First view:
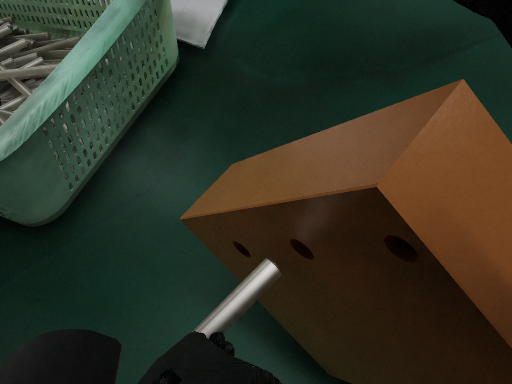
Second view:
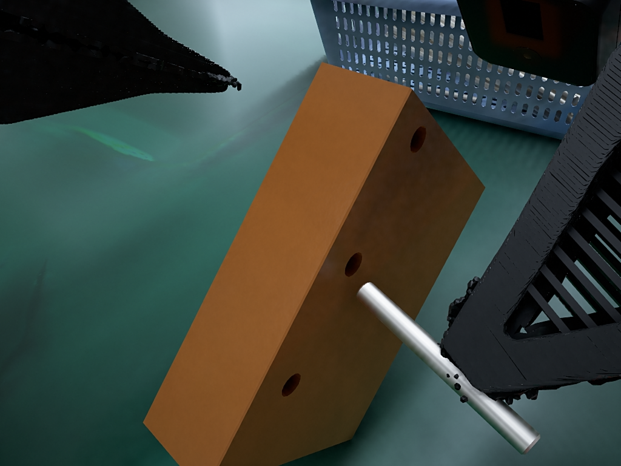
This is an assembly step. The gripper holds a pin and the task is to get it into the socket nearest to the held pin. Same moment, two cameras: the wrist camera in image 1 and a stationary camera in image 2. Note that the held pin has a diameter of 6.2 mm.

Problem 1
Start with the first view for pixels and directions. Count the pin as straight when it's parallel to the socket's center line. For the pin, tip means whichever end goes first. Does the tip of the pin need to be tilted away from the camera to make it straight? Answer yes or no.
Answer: yes
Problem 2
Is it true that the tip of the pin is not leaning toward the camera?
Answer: No
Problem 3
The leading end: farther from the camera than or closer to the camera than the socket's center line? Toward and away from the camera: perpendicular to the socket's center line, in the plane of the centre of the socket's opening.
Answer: farther
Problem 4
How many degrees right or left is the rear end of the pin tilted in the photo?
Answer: 5° left.
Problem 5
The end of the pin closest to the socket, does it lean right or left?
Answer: It leans right.
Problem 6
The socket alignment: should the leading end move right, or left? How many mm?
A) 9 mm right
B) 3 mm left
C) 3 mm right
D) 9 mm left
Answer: C
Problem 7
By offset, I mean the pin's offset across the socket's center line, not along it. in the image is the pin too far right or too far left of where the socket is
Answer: too far left
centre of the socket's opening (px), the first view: (301, 249)
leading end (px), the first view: (275, 264)
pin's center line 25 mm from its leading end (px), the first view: (207, 332)
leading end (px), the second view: (363, 289)
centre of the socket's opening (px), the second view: (353, 264)
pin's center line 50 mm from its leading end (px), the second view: (513, 428)
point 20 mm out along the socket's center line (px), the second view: (411, 297)
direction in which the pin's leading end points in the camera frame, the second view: [-0.62, -0.57, 0.54]
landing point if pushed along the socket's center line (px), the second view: (344, 278)
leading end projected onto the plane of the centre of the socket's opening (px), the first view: (290, 246)
